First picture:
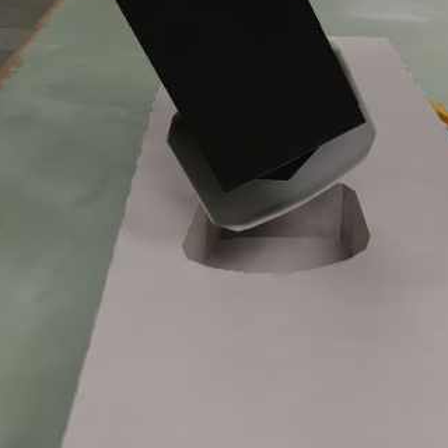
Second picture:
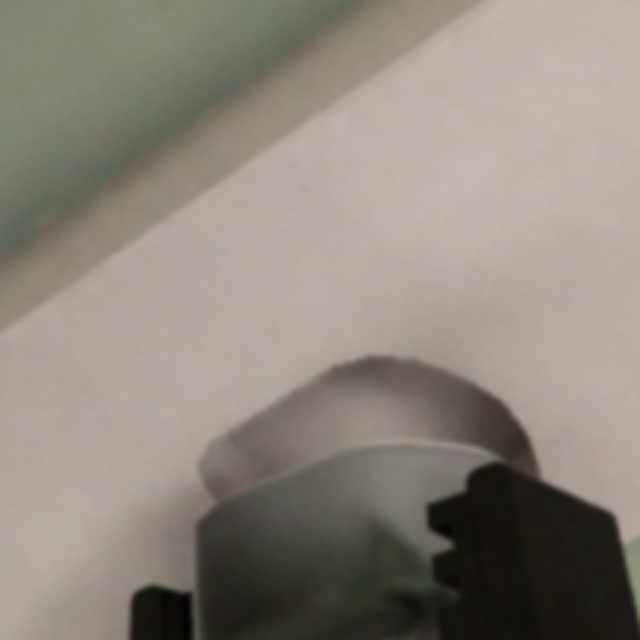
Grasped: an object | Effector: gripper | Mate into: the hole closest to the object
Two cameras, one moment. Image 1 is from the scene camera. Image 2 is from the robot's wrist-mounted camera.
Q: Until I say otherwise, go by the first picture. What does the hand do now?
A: Swing the object's rear end 29° right and 9° to the near side, pivoting on its leading end. Move the object 3 mm left and 2 mm to the far side. Then slide it straight in.
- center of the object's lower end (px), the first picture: [300, 181]
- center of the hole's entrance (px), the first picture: [276, 221]
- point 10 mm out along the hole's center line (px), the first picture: [277, 146]
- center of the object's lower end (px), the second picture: [371, 489]
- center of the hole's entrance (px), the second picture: [375, 475]
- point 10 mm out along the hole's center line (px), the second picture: [366, 549]
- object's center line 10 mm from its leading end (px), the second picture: [382, 602]
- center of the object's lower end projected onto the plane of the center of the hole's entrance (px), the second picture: [376, 443]
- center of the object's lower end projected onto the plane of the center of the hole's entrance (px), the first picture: [298, 229]
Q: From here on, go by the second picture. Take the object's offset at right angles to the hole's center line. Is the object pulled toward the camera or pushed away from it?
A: pulled
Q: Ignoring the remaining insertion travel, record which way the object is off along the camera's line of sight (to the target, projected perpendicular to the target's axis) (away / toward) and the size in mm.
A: Toward, 4 mm
